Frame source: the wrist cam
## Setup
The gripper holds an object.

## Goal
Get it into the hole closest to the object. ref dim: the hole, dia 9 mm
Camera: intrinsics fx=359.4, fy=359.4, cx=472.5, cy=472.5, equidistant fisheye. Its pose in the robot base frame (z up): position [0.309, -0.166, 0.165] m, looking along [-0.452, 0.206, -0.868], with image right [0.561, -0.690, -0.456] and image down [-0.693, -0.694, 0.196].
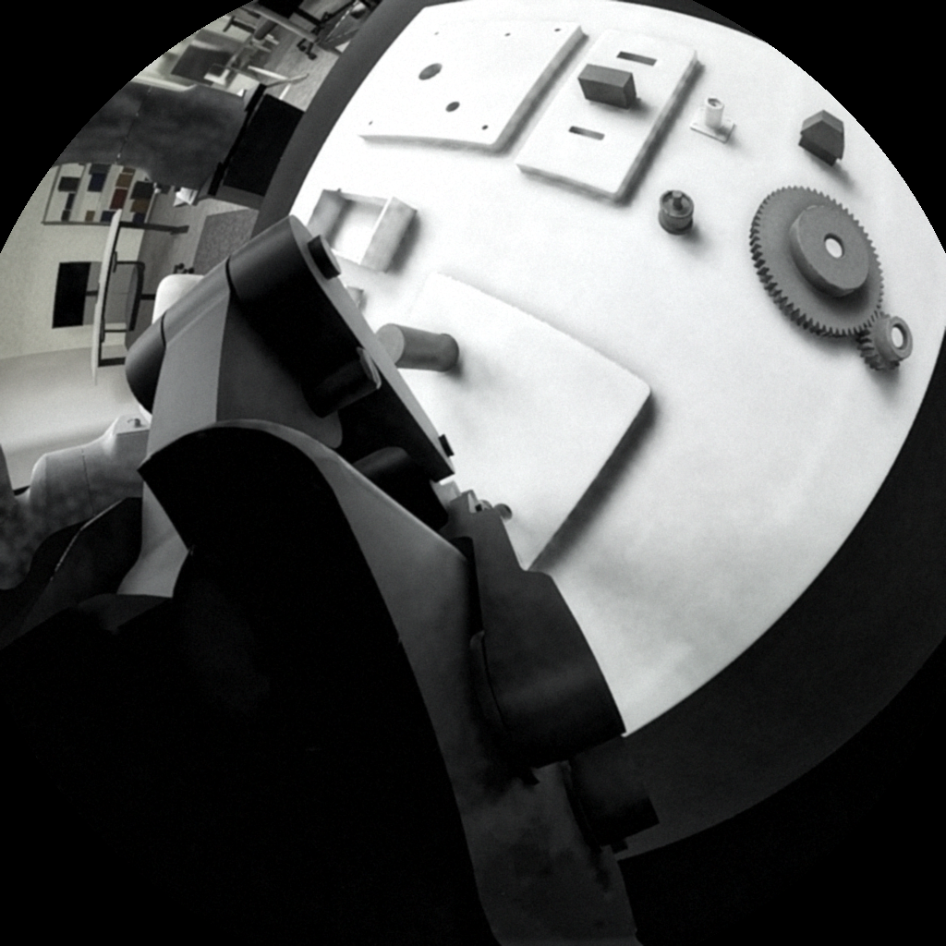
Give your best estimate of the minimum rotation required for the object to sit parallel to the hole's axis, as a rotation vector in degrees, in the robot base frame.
[-10, -4, 0]
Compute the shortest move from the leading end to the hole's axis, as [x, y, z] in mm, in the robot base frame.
[0.5, -6.5, 0.0]
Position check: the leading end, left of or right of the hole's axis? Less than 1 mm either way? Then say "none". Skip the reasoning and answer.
left
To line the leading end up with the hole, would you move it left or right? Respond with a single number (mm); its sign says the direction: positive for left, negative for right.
-5
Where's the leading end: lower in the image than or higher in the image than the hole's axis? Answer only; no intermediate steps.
higher
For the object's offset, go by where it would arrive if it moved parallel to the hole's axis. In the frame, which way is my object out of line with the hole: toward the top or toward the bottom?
top
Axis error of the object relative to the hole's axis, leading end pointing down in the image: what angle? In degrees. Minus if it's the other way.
-3.4
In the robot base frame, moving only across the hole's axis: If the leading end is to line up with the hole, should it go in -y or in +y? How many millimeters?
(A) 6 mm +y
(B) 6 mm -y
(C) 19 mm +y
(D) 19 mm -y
B
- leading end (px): [483, 508]
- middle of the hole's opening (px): [501, 513]
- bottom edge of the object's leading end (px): [483, 517]
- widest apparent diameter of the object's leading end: 21 px
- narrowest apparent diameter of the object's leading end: 18 px
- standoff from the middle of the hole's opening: 7 mm
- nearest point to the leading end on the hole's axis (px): [495, 518]
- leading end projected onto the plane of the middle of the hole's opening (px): [490, 503]
